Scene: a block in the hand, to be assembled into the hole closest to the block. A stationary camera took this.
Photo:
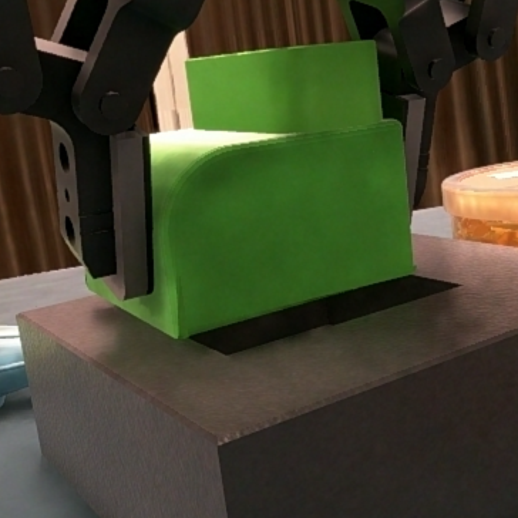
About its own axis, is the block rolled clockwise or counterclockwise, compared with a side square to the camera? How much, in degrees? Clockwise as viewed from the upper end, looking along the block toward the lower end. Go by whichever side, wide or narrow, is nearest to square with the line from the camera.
25° counterclockwise

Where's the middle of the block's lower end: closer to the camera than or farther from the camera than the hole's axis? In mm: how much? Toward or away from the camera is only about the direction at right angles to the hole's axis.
1.7 mm farther

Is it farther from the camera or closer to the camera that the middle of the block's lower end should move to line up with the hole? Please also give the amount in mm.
1.7 mm closer

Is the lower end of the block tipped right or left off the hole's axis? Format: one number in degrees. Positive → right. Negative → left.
-1

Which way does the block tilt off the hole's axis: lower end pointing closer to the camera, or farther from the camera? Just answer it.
farther

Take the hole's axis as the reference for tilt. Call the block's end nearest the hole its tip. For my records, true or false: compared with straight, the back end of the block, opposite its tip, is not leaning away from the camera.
True

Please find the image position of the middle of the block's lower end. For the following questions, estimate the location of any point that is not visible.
(245, 281)

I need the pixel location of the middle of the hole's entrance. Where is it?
(285, 296)

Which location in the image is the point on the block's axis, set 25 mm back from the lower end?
(233, 184)

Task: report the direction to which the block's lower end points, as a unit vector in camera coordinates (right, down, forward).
[0.09, 0.97, 0.20]

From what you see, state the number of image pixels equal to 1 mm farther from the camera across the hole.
1.0

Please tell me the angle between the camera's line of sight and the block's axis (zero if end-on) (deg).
76

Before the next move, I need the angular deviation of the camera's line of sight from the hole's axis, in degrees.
76

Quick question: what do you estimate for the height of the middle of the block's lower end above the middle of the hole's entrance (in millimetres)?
5.1

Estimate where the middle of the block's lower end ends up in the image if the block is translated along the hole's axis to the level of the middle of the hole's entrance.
(248, 300)

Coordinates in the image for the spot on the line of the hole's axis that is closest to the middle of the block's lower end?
(282, 277)
